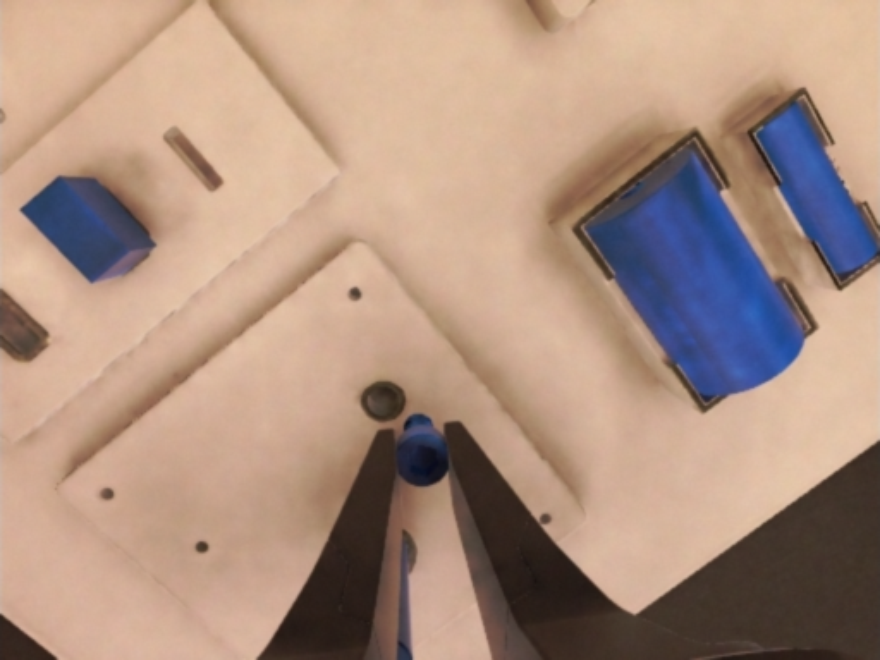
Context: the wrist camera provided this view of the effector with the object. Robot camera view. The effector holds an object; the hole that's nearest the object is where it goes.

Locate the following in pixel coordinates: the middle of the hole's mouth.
(383, 401)
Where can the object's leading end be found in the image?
(418, 427)
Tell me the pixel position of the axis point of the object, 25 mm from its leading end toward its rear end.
(422, 456)
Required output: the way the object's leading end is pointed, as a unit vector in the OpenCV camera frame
[-0.08, -0.10, 0.99]
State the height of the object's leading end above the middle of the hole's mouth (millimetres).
3.4 mm
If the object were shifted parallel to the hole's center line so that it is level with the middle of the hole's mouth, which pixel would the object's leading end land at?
(417, 422)
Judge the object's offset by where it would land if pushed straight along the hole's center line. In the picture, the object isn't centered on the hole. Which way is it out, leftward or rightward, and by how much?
Rightward, 9.4 mm
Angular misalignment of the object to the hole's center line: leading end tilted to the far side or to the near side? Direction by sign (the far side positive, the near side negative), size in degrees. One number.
7.7
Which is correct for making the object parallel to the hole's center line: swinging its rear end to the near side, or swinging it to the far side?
far side
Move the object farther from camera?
No
